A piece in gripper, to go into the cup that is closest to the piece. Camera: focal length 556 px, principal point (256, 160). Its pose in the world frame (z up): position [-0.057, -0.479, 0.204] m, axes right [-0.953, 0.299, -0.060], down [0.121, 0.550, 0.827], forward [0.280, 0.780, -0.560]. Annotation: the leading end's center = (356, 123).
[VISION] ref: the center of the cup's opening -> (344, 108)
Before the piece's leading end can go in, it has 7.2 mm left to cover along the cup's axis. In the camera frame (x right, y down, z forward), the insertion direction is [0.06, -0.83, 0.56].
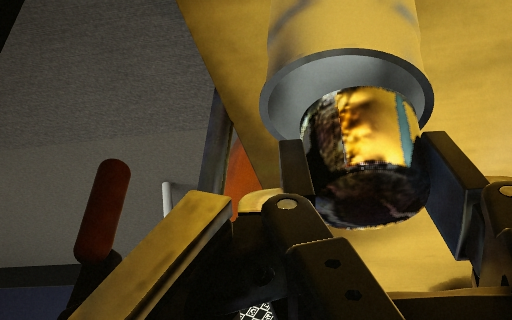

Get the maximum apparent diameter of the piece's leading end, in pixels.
117
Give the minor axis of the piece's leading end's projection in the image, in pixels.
72
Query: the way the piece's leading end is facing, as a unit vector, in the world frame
[0.06, 0.01, -1.00]
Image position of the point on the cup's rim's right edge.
(424, 103)
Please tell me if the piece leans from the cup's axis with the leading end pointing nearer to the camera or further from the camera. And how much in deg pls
1 degree further
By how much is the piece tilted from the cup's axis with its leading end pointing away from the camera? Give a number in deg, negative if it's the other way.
+1
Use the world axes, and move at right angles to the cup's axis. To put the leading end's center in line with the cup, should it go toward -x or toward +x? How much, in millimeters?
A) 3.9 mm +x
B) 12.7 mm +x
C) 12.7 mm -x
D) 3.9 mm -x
A
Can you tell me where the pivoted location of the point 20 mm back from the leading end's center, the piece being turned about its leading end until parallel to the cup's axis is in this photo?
(359, 174)
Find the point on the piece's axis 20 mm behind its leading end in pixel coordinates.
(363, 173)
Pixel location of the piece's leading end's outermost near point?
(355, 83)
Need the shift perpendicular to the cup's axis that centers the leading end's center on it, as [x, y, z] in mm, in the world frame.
[3.9, 0.2, 0.0]
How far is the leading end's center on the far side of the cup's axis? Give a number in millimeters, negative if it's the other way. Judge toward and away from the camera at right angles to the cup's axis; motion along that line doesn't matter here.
-0.8
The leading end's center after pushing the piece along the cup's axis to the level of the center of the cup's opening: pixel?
(355, 106)
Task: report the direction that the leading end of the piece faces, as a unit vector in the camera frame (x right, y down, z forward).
[0.00, -0.81, 0.58]
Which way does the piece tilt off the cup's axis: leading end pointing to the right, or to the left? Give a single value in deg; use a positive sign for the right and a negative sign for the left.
-3
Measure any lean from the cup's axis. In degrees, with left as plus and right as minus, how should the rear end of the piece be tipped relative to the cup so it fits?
+3°
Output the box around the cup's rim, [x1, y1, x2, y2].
[267, 53, 423, 152]
